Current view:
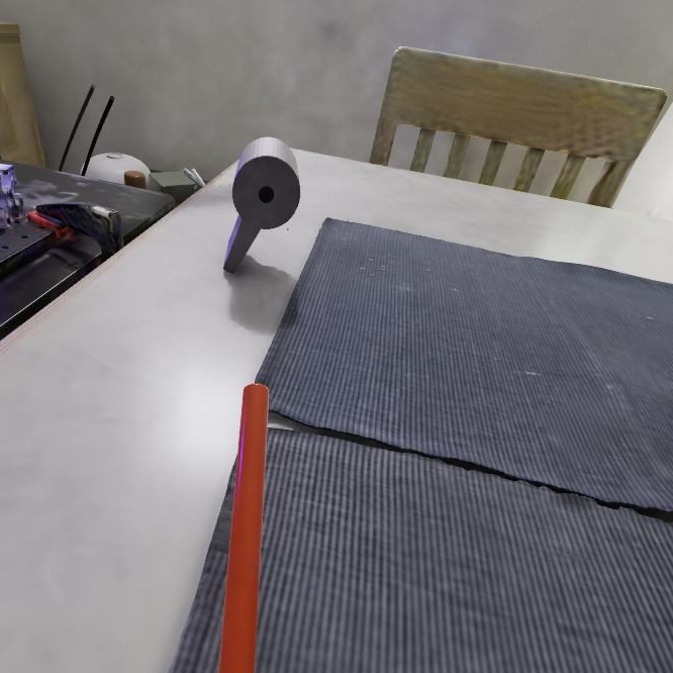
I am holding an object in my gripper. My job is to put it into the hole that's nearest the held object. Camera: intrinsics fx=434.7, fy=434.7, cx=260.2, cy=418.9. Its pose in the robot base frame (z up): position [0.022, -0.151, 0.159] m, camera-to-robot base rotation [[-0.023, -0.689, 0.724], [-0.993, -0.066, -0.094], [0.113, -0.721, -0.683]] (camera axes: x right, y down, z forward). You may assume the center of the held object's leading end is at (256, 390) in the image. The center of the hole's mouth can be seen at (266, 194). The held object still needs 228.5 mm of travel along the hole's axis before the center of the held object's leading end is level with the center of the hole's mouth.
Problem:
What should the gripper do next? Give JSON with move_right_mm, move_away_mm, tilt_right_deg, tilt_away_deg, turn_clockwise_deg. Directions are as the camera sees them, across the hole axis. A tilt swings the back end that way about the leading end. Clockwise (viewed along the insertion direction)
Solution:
{"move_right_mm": -0.1, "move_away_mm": 6.3, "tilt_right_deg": 1, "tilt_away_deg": -17, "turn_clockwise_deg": 0}

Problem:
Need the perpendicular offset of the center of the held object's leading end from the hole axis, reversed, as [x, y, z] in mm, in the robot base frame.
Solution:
[0.0, -0.4, -6.3]

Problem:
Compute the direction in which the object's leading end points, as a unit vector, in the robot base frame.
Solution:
[0.96, -0.04, 0.29]

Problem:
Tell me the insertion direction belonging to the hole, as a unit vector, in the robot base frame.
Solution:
[1.00, -0.05, 0.00]

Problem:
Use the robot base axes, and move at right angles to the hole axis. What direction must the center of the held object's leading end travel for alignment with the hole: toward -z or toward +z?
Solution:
-z
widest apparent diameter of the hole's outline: 17 px
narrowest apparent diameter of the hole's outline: 16 px
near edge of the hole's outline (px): (266, 186)
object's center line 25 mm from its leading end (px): (251, 460)
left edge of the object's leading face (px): (243, 389)
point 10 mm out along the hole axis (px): (266, 199)
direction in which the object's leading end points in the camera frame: [0.05, -0.86, 0.50]
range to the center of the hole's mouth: 35.1 cm
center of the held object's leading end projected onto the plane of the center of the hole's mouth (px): (266, 185)
